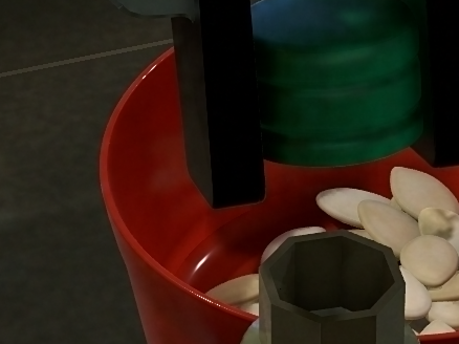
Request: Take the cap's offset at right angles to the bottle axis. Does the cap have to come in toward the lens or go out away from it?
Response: in

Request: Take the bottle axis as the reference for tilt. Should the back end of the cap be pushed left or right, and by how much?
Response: Right, 4.9°

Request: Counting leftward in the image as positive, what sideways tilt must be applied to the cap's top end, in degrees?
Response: -4.9°

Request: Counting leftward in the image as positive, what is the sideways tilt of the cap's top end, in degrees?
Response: 4.9°

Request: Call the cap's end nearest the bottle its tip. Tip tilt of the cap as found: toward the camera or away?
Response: As found, the tip is tilted 14.6° toward the camera.
